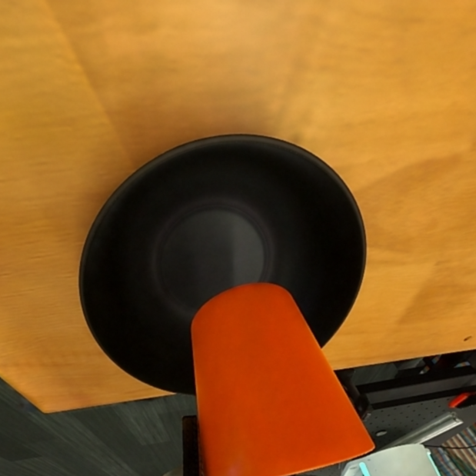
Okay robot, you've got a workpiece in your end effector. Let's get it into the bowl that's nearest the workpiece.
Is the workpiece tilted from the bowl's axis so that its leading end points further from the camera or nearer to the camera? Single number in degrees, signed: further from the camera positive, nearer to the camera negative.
-20.3
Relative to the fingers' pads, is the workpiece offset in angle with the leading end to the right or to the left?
left
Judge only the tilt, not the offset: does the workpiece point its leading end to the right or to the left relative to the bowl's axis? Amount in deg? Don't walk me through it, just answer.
0.1° left
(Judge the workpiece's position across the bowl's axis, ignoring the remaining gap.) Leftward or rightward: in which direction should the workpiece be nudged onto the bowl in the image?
Leftward
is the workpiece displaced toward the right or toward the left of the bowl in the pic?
toward the right
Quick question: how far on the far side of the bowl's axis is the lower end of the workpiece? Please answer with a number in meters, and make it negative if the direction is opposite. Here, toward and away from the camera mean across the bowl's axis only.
-0.015
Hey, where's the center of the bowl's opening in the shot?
(227, 320)
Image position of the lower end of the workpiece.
(239, 314)
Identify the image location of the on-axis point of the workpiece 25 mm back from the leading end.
(251, 355)
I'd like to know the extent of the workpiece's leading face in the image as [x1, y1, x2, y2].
[192, 280, 287, 339]
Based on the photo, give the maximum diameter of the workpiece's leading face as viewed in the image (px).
100
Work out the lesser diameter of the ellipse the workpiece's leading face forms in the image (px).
51
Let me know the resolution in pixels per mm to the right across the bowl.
1.6
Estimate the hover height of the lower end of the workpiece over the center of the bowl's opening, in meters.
0.016
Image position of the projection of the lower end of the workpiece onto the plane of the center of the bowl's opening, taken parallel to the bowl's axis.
(234, 297)
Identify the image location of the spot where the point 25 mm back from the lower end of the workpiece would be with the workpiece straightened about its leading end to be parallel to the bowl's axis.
(249, 346)
